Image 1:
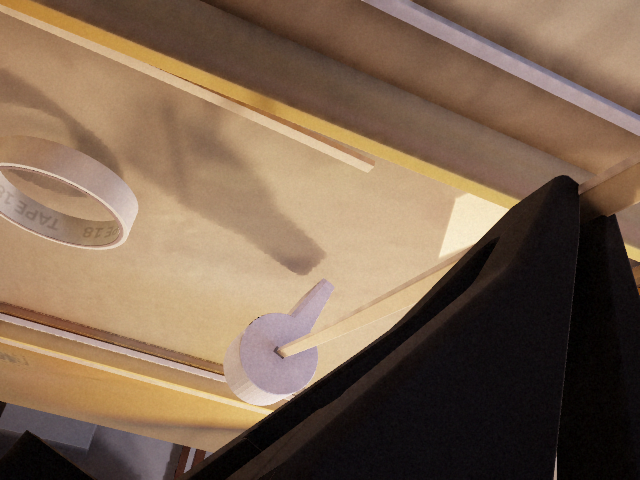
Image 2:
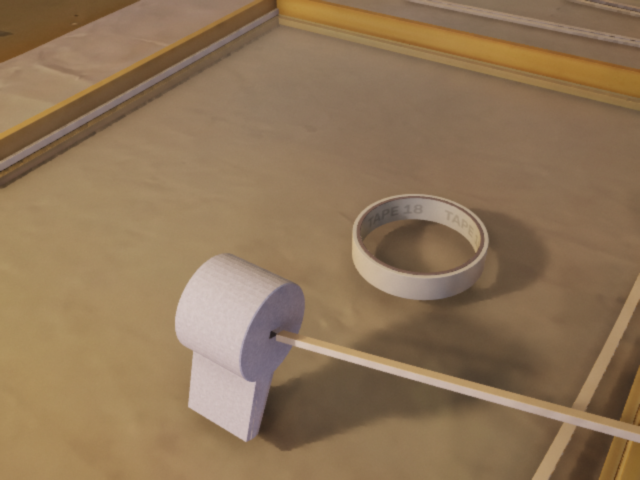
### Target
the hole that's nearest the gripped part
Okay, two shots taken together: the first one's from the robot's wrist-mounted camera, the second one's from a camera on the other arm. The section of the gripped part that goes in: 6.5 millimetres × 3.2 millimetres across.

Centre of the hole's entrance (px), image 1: (279,352)
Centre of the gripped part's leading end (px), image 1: (282,352)
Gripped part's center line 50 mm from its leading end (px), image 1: (302,342)
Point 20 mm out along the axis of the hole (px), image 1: (292,343)
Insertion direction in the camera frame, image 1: [-0.38, 0.40, 0.83]
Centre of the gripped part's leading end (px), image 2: (279,335)
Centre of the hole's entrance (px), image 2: (274,332)
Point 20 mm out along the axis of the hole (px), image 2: (312,351)
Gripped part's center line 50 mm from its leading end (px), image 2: (383,363)
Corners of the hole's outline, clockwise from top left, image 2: (270,331), (280,326), (278,334), (268,339)
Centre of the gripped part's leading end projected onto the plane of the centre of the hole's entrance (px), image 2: (274,332)
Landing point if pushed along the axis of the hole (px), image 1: (280,353)

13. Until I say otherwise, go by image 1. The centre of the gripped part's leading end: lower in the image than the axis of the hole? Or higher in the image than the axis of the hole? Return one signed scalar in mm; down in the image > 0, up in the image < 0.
1

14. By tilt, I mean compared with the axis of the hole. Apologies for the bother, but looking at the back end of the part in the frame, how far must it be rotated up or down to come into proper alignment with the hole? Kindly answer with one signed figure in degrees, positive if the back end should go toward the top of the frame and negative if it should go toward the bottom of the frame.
+8°

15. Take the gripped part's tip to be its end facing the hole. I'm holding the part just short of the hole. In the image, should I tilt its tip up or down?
Down

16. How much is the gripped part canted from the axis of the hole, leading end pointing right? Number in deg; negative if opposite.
7

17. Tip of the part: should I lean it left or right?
Left.

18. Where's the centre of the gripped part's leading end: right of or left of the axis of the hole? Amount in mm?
0 mm
